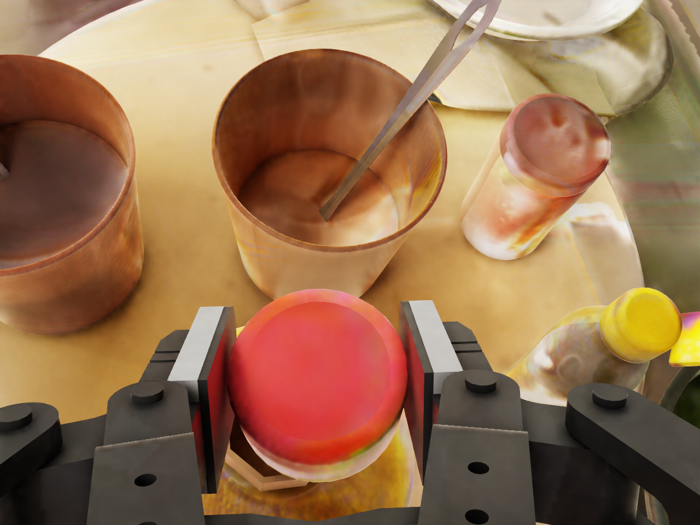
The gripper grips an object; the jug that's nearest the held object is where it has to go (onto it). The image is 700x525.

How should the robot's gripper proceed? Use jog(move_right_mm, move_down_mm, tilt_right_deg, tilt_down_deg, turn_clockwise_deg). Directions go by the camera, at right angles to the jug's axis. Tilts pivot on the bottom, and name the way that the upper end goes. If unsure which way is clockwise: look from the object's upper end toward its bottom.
jog(-7.6, 0.7, 6, 2, 0)
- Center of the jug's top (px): [281, 421]
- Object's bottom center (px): [320, 399]
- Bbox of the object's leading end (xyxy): [238, 323, 401, 482]
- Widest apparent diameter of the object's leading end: 164 px
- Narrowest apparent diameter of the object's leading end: 159 px
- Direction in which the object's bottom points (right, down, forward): [-0.02, 0.44, 0.90]
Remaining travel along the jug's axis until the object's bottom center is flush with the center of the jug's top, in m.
Unclear from nearly end-on: probably 0.008 to 0.027 m. A look from the side would settle it.
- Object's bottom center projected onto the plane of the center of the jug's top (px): [312, 419]
